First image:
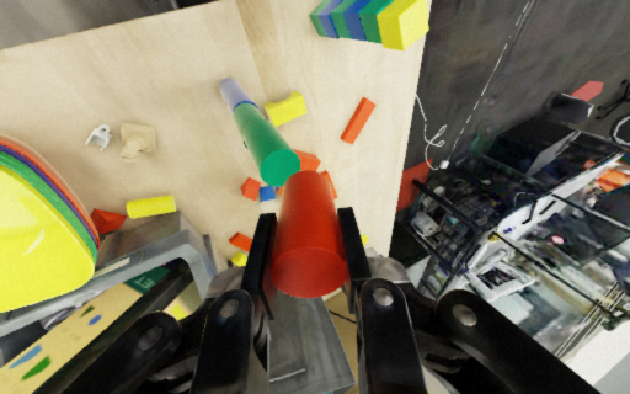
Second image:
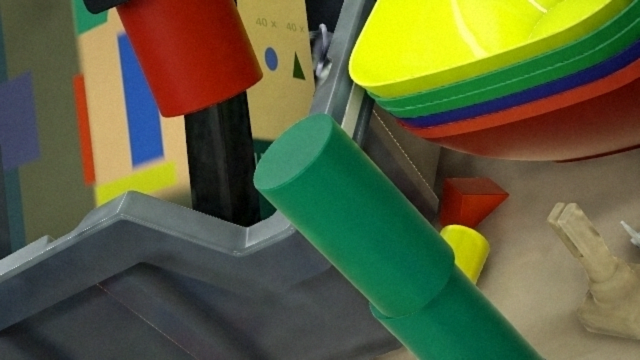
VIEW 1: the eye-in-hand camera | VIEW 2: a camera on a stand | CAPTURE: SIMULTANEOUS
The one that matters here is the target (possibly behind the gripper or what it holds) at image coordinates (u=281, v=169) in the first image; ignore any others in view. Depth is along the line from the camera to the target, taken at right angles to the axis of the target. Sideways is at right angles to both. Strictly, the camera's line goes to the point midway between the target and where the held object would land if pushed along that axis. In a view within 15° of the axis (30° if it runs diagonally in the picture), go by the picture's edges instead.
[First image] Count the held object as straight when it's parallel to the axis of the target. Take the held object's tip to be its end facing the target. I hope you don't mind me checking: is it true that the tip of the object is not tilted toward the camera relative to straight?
Yes
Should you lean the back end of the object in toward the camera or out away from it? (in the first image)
away
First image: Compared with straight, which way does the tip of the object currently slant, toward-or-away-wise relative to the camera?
Away from the camera
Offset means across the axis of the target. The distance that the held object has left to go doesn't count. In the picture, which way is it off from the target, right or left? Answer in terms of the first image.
right
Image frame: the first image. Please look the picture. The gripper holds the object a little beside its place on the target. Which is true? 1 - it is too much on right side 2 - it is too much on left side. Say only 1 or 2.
1
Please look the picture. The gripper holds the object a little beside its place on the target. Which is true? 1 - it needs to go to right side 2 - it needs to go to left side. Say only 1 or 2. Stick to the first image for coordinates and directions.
2
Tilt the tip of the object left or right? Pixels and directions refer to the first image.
Left
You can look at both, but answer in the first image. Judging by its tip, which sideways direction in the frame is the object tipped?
Right
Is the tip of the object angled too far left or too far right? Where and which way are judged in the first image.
Too far right
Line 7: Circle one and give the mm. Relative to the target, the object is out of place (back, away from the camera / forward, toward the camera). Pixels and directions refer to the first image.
Back, away from the camera, 2.8 mm
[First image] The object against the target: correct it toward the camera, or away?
toward the camera
